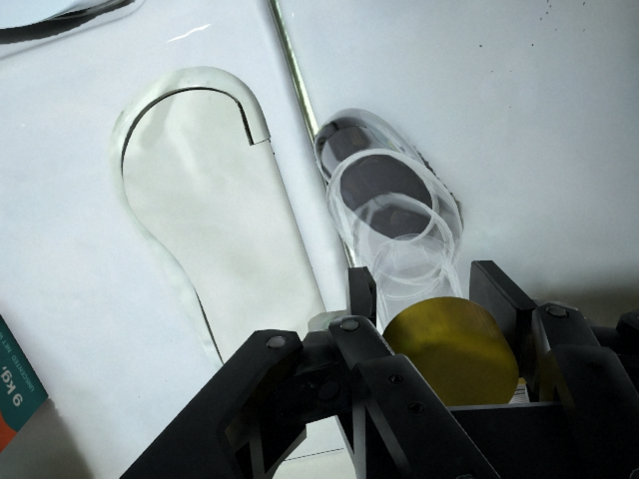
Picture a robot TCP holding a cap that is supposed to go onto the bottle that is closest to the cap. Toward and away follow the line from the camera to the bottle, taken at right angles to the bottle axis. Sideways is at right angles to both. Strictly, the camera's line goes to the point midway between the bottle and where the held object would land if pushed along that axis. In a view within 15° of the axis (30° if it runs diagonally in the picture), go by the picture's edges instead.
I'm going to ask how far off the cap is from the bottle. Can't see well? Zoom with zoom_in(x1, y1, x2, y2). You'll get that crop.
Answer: zoom_in(290, 190, 520, 420)
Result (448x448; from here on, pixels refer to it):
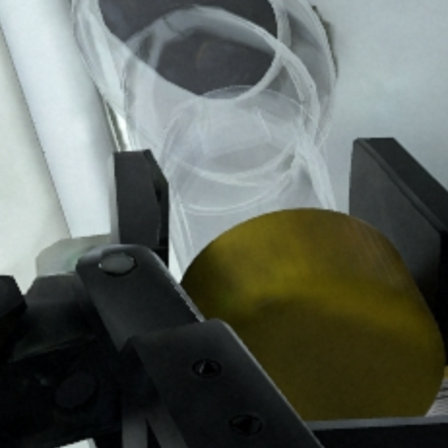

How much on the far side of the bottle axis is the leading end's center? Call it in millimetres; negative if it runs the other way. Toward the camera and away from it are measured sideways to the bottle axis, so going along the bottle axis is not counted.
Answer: 1.6

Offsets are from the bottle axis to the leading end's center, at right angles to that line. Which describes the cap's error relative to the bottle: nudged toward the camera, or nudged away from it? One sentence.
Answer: It's nudged away from the camera.

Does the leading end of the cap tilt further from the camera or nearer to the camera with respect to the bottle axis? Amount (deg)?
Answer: nearer, 7.1 degrees

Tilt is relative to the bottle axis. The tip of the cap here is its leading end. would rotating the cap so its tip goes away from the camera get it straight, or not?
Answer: yes
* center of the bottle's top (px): (255, 212)
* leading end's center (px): (289, 304)
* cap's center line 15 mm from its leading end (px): (316, 376)
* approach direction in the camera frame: [0.02, -0.35, 0.94]
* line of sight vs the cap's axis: 41.5 degrees
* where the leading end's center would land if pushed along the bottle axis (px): (258, 220)
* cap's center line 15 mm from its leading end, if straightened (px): (312, 366)
